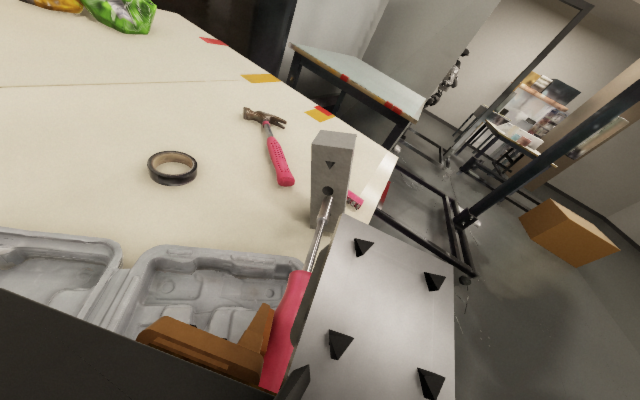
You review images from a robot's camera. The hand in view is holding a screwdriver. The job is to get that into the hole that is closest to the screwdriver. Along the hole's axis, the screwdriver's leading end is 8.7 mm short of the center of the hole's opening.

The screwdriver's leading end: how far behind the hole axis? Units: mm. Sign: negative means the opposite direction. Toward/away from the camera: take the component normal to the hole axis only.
+3
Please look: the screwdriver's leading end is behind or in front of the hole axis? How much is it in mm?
behind, 3 mm
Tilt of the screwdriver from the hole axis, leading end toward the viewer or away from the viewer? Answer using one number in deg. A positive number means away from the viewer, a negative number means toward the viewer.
+3
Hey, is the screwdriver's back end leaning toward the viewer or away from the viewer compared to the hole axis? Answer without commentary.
toward
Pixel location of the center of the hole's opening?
(327,191)
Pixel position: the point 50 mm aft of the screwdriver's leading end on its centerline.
(317,236)
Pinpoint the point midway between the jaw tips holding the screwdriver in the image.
(287,328)
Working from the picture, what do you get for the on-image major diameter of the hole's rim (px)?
11 px
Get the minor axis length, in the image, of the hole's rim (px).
9 px
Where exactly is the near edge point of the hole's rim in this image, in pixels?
(329,186)
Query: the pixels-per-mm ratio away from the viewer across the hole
0.8
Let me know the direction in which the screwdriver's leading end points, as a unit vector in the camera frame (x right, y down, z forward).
[0.21, -0.56, 0.81]
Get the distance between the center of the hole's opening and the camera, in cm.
20.3 cm
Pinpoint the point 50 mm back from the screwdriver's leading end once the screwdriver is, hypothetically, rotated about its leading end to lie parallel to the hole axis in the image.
(316,238)
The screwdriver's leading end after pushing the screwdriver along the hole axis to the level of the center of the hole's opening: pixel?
(330,194)
